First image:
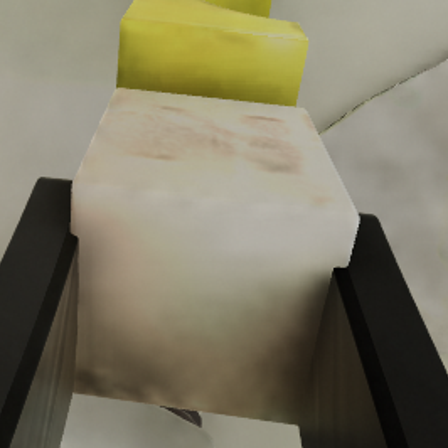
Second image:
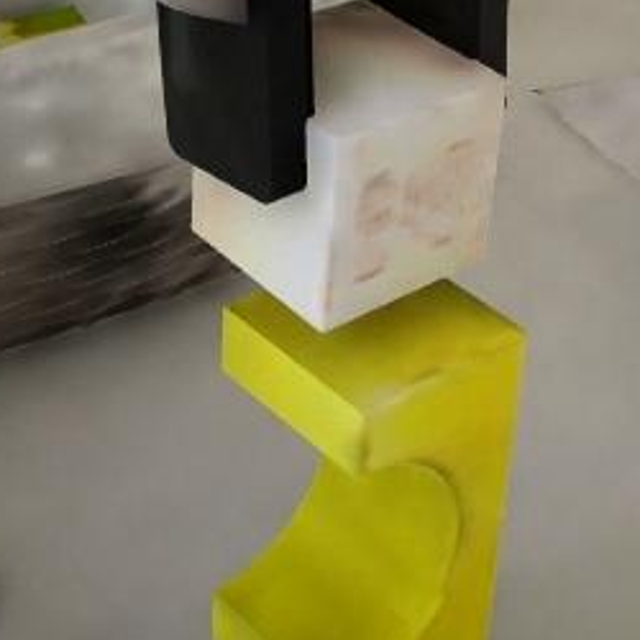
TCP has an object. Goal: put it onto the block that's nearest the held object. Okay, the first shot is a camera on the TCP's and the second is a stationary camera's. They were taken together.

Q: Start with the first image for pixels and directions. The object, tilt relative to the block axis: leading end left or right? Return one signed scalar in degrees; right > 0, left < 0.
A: -1
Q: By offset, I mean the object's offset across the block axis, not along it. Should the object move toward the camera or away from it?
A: toward
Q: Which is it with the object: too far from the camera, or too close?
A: Too far from the camera, 8.0 mm.
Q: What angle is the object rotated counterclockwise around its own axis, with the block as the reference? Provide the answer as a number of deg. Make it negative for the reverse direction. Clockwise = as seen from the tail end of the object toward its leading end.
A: 0
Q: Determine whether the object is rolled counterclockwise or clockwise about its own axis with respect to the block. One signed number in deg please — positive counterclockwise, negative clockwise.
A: 0
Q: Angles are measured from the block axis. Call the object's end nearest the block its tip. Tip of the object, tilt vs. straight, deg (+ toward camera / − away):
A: -2°
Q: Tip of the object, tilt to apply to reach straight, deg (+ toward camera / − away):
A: 2°
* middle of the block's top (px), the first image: (202, 113)
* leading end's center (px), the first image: (199, 180)
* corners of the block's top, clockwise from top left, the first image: (119, 16), (310, 38), (277, 201), (109, 178)
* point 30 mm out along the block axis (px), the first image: (196, 225)
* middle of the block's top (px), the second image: (376, 318)
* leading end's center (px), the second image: (338, 245)
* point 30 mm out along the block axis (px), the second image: (392, 121)
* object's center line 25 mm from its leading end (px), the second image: (351, 84)
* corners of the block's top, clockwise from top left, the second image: (220, 304), (388, 237), (530, 332), (361, 414)
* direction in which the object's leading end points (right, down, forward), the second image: [-0.13, 0.88, 0.47]
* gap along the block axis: 7.7 mm
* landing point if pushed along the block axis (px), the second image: (335, 293)
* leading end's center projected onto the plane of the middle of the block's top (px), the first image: (200, 156)
